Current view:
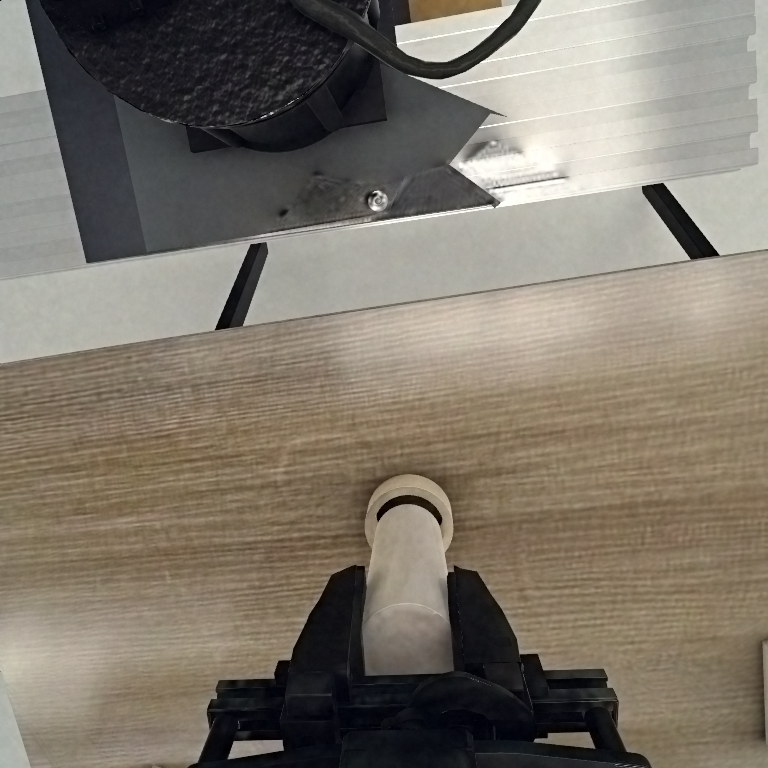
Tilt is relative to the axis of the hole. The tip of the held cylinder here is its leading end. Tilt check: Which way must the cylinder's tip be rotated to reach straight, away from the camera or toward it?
The tip must be rotated 7° toward the camera.
